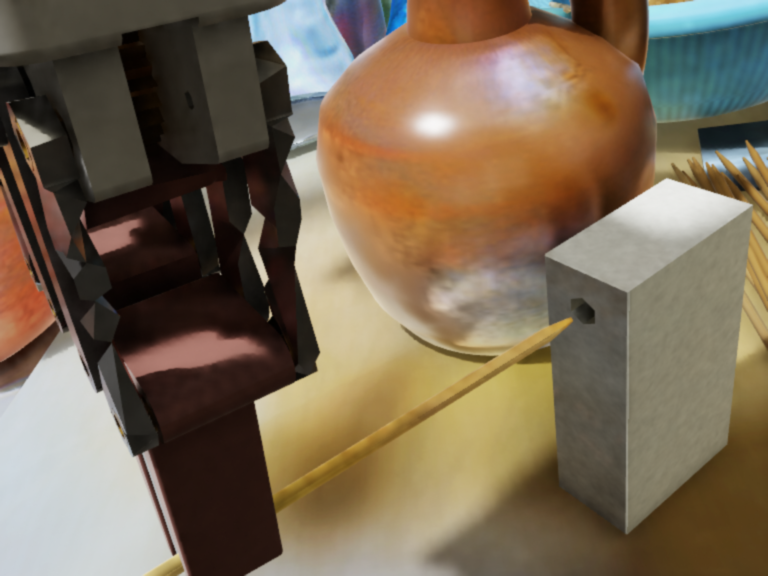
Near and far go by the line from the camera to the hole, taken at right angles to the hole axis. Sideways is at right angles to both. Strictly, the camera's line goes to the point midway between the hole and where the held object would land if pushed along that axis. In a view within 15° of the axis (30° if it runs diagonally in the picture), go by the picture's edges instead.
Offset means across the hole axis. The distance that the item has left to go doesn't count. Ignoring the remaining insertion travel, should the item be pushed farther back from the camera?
Yes.
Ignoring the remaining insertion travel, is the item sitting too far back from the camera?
No.
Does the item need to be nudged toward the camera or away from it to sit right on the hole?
Away from it
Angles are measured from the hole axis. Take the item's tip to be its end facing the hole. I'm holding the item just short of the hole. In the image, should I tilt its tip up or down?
Up
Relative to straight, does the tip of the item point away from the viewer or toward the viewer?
toward
